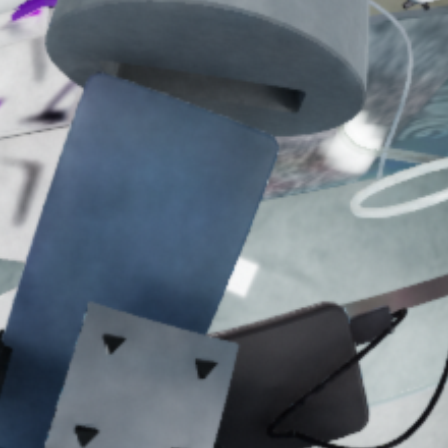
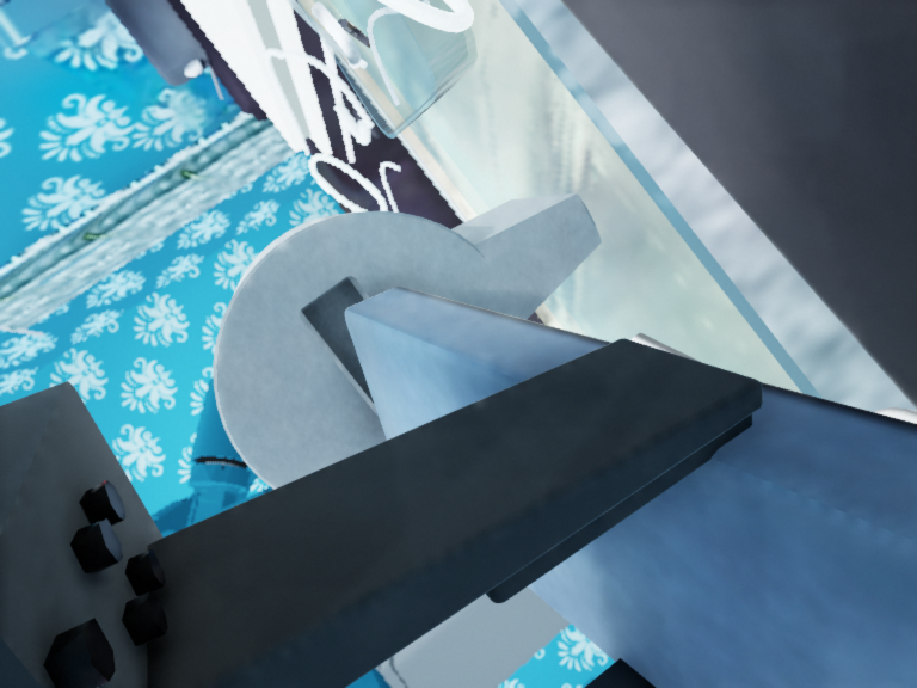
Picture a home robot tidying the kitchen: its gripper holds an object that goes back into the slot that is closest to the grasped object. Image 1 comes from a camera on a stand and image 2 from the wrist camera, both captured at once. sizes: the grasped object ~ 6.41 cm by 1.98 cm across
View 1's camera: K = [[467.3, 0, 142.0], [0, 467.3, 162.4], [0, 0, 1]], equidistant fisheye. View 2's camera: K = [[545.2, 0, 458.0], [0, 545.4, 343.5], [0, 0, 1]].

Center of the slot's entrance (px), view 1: (202, 86)
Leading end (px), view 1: (186, 104)
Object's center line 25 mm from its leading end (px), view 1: (160, 177)
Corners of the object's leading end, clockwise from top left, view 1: (95, 68), (280, 137), (262, 135), (99, 75)
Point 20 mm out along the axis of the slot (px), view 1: (190, 145)
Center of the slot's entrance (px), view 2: (384, 372)
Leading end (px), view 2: (397, 385)
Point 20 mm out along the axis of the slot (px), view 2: (397, 389)
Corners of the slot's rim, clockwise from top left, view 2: (296, 312), (352, 273), (460, 423), (412, 461)
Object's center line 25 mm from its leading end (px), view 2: (438, 409)
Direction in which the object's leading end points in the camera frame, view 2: [-0.56, -0.21, 0.80]
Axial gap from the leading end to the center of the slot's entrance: 6.5 mm
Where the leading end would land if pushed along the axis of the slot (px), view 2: (392, 379)
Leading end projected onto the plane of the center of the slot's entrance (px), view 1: (190, 85)
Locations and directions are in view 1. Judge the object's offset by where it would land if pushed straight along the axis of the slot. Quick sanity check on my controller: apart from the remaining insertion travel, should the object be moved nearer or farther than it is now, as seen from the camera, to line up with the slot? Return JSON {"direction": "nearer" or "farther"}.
{"direction": "nearer"}
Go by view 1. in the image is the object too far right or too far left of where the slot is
too far left
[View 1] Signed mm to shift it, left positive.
-3.8 mm
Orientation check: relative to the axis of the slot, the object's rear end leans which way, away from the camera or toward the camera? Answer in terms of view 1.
Away
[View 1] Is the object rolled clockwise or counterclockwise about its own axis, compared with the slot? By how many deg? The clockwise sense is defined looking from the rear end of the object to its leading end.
16° clockwise
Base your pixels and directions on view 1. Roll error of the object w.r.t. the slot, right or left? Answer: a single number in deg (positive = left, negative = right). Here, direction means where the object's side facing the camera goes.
-16
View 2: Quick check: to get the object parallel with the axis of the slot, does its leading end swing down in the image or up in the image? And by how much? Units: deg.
2° down
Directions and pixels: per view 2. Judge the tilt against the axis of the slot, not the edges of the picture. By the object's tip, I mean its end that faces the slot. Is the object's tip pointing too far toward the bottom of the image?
No
